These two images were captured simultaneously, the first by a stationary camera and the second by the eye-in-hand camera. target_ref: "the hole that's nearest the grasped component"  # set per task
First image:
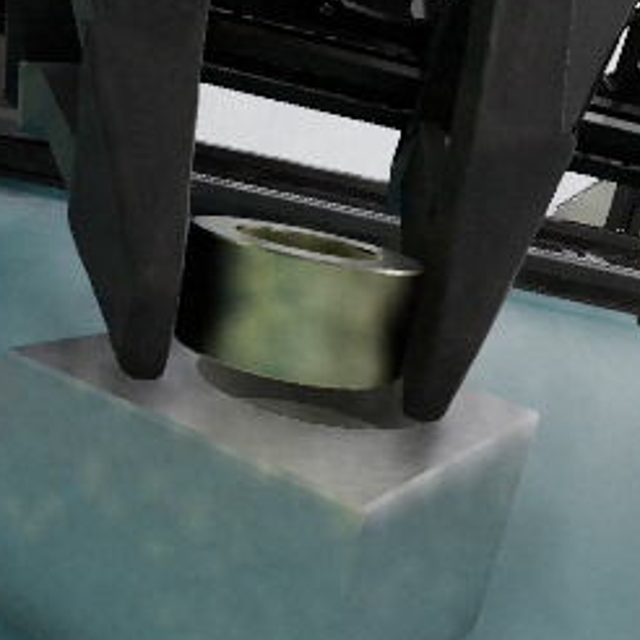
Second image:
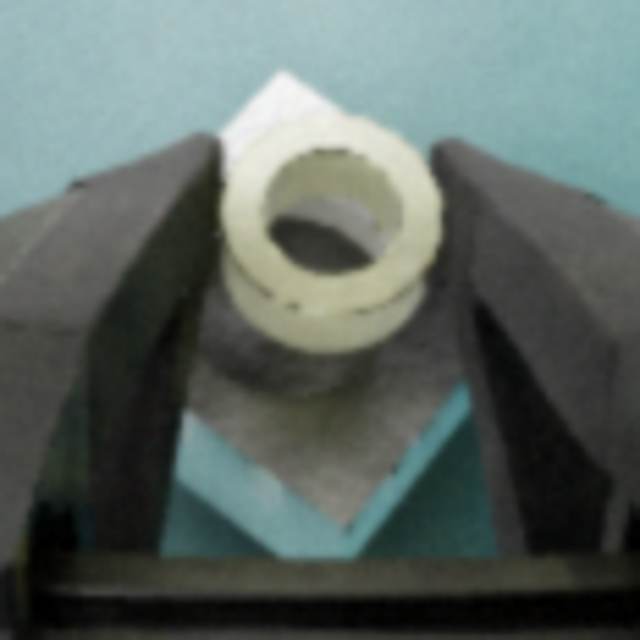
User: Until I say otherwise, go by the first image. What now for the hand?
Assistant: Swing the grasped component's rear end 2 deg closer to the camera, pivoting on its lower end. Move the grasped component 3.9 mm right and 3.6 mm farther from the camera. Then slide it straight in.
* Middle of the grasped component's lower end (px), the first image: (286, 352)
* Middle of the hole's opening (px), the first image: (315, 383)
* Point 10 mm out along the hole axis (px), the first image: (334, 297)
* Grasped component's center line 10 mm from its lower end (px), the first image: (305, 260)
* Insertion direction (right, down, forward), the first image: [-0.19, 0.92, 0.34]
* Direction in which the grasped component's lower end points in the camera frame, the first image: [-0.20, 0.93, 0.30]
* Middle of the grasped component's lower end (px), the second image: (326, 254)
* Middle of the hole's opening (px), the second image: (287, 289)
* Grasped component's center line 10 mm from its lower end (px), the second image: (331, 218)
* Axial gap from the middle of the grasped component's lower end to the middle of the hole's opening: 3.9 mm
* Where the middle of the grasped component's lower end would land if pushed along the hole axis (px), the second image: (323, 268)
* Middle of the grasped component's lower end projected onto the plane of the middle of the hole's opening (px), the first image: (279, 385)
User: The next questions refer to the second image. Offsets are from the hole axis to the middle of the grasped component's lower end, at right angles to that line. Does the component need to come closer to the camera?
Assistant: Yes.
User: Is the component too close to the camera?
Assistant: No.
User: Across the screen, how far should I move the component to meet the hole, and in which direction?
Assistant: 4.0 mm to the left
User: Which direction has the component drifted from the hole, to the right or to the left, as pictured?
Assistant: It has drifted to the right.
